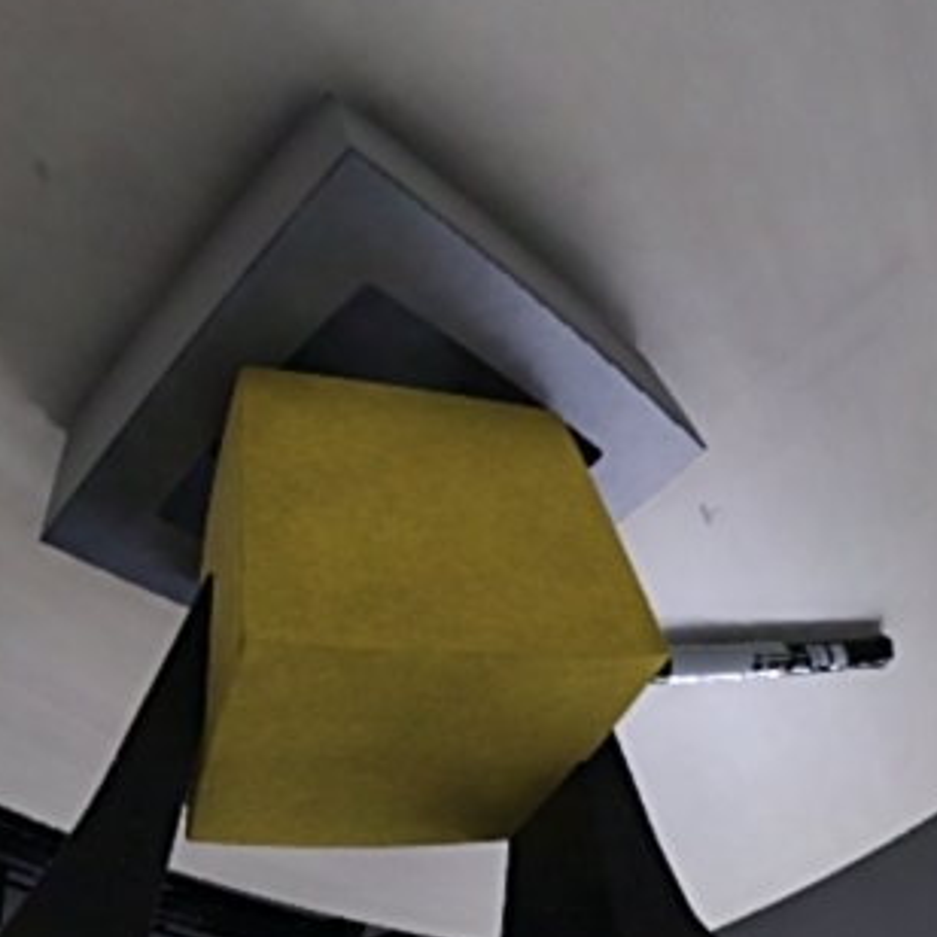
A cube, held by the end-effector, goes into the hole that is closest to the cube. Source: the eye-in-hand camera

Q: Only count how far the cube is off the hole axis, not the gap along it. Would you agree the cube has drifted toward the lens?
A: No
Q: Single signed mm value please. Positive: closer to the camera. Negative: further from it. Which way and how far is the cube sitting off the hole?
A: -5
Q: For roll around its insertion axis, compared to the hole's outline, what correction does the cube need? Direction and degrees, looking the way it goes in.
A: Clockwise 26°
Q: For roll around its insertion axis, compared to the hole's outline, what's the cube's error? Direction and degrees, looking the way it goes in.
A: Counterclockwise 26°
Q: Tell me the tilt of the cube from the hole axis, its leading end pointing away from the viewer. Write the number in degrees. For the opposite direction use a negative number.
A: 0
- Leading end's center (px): (367, 509)
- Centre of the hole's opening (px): (383, 486)
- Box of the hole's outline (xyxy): [149, 272, 607, 629]
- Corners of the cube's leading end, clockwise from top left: (234, 360), (564, 409), (461, 615), (195, 592)
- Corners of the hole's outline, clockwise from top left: (362, 272), (607, 454), (395, 629), (149, 516)
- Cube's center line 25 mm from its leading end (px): (382, 606)
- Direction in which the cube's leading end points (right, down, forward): [-0.06, -0.60, 0.80]
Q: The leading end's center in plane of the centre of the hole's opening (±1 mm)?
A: Yes
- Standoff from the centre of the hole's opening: 1 mm
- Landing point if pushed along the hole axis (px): (366, 507)
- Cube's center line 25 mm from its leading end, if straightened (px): (384, 606)
